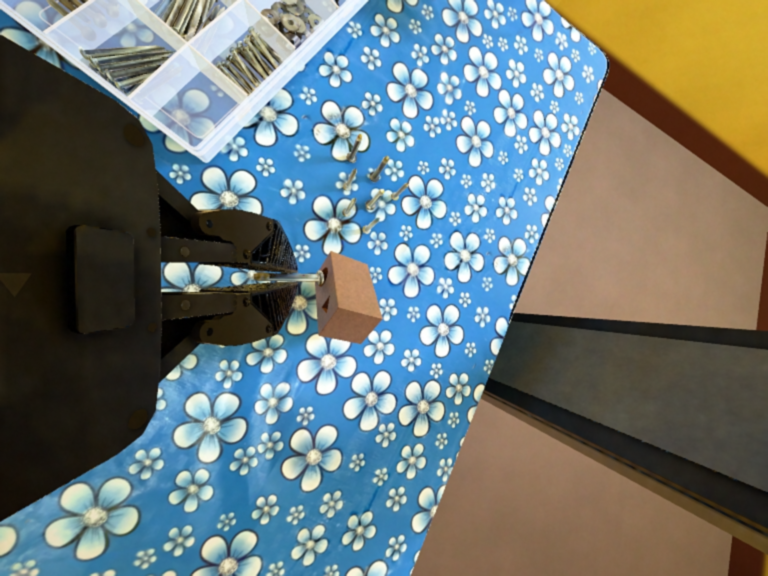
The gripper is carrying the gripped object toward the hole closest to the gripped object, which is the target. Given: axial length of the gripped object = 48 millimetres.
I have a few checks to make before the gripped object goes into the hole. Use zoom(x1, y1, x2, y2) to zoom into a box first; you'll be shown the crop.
zoom(240, 230, 350, 340)
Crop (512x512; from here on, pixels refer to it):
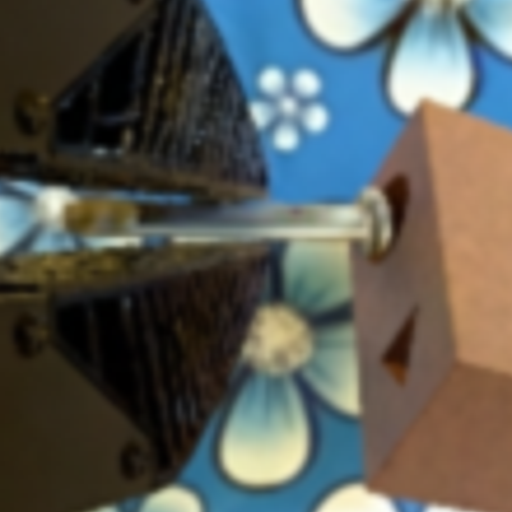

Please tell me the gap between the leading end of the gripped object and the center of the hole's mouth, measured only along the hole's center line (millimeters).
3.0 mm

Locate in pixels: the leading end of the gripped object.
(384, 224)

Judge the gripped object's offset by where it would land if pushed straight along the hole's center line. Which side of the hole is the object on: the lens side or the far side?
the lens side

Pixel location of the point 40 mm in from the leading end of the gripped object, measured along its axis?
(123, 218)

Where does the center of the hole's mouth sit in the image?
(387, 218)

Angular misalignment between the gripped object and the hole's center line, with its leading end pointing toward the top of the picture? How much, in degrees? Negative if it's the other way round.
15

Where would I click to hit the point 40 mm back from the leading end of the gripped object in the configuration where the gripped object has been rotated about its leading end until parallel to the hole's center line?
(133, 145)
